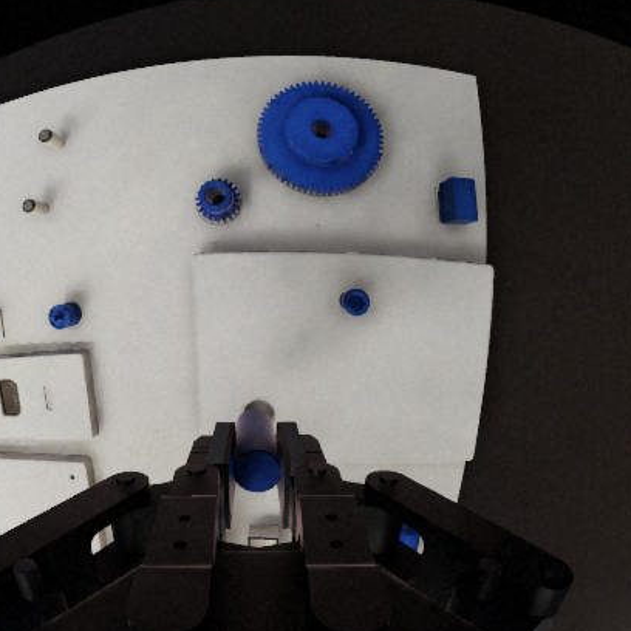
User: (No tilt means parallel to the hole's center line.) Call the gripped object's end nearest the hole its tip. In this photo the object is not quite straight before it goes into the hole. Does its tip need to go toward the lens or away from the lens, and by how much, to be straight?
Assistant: Toward the lens, 2°

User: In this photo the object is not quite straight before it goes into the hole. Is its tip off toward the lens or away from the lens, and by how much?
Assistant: Away from the lens, 2°

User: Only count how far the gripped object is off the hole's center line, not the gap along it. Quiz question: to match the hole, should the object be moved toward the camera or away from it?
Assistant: Away from it

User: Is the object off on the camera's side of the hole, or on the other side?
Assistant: the camera's side

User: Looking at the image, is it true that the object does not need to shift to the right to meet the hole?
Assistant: No

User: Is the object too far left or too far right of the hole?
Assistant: left

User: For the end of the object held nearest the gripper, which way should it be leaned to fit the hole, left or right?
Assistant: left
